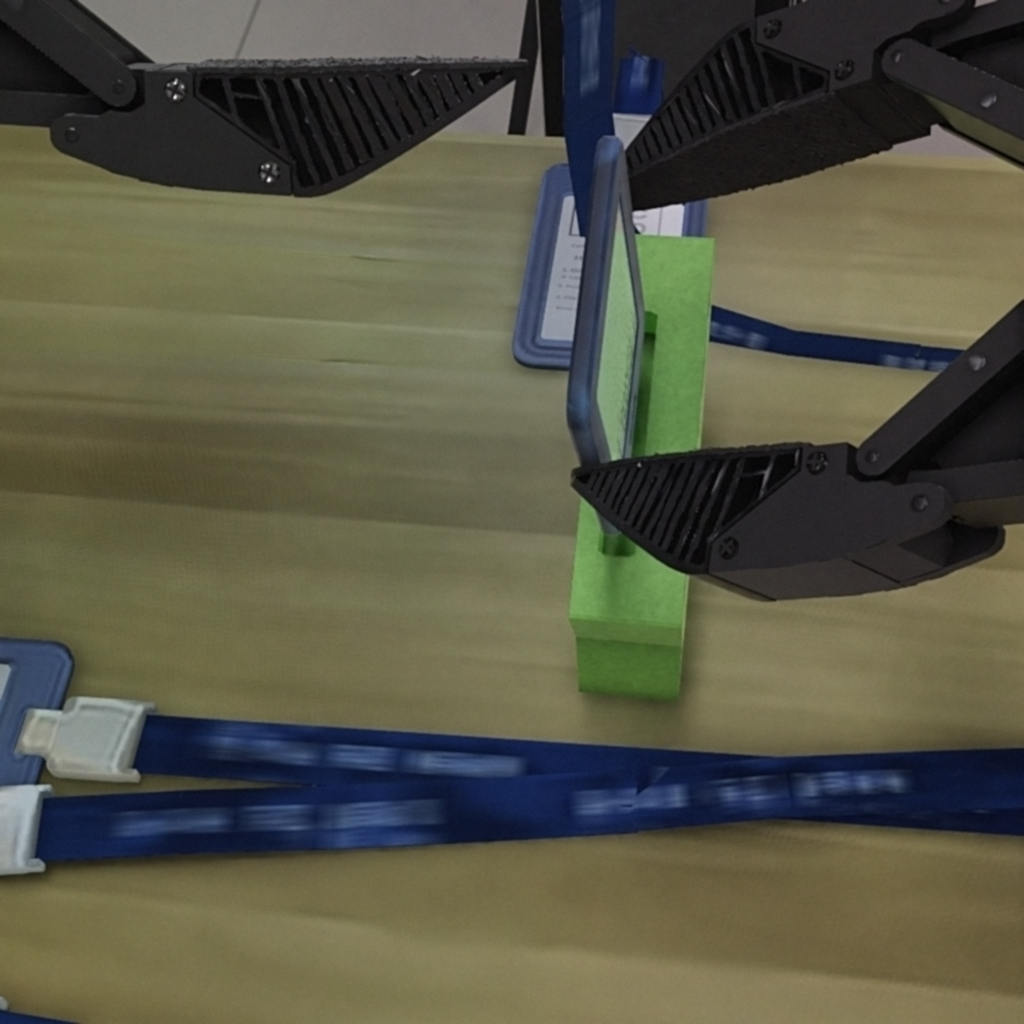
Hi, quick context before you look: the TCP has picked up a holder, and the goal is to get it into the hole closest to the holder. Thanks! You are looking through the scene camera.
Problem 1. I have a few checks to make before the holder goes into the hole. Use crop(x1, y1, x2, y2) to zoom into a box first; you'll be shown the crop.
crop(360, 150, 890, 680)
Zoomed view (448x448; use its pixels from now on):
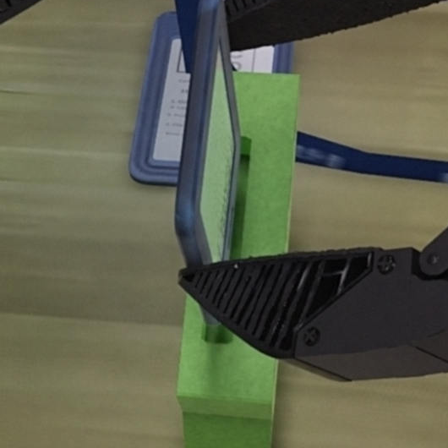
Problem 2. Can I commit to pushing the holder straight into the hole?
Yes. It's lined up and straight, so push it straight in.
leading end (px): x=224, y=233
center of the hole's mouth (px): x=226, y=237
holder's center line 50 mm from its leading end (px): x=213, y=182
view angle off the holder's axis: 18.4°
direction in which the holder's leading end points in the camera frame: [0.14, 0.25, 0.96]
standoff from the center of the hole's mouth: 3.0 mm
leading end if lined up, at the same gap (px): x=226, y=234
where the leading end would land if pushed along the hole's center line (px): x=224, y=236
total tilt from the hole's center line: 1.6°
